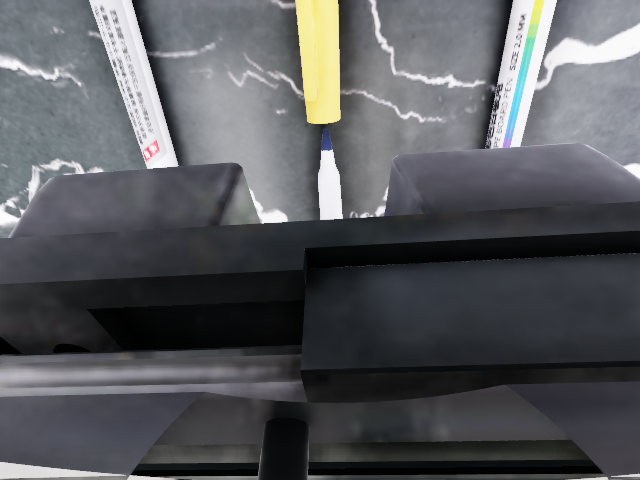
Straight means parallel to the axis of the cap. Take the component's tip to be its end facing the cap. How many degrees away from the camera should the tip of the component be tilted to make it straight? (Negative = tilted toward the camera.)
-6.2°
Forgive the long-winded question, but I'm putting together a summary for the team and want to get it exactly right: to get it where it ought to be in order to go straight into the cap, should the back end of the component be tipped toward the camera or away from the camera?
Away
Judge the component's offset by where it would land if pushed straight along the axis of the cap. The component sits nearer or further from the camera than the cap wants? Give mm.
Further, 4 mm.
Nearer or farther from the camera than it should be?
farther
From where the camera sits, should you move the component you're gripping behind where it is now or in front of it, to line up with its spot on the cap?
In front
